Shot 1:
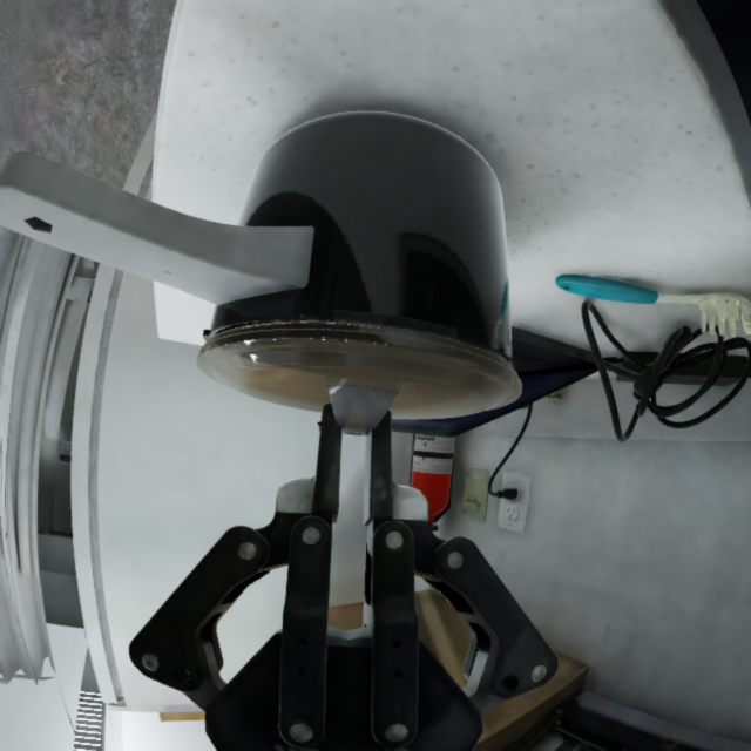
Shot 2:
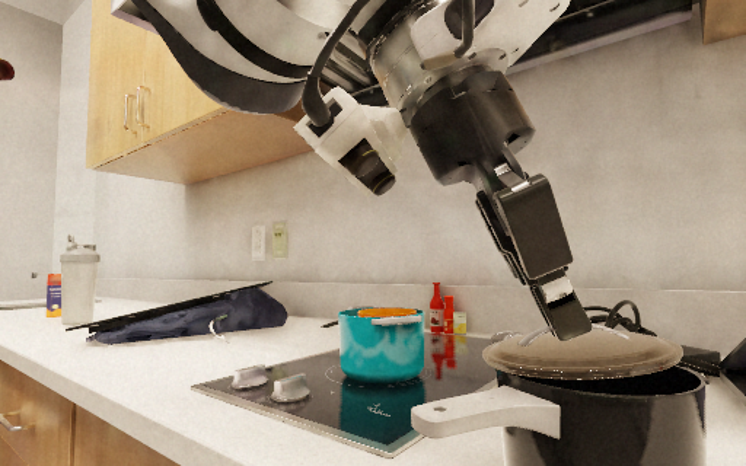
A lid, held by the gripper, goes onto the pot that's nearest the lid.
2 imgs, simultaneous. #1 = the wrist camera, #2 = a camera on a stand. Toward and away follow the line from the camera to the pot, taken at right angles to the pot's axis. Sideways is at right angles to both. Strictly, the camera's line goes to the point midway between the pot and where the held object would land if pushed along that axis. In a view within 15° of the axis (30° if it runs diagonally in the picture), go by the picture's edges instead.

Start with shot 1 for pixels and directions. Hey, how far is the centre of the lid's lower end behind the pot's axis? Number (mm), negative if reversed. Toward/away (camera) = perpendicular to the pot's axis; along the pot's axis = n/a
-8.6
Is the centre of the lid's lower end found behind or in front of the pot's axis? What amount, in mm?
8.6 mm in front
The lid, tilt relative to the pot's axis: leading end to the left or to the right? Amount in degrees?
0 degrees
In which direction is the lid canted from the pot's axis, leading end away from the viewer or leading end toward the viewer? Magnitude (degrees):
6 degrees away
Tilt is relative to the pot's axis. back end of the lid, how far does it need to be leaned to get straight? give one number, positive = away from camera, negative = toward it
+6°
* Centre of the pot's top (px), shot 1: (359, 361)
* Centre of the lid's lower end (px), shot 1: (358, 377)
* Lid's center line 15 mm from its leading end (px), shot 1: (355, 419)
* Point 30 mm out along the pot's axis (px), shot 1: (351, 440)
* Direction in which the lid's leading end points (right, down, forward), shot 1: [0.08, -0.97, 0.23]
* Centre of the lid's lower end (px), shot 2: (574, 355)
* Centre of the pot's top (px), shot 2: (589, 367)
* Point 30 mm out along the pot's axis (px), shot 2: (586, 319)
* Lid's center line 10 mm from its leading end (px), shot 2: (571, 339)
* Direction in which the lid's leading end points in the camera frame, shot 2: [0.11, 0.99, -0.10]
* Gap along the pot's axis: 7.2 mm
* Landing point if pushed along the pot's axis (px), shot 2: (574, 366)
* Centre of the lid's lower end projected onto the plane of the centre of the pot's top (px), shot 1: (360, 358)
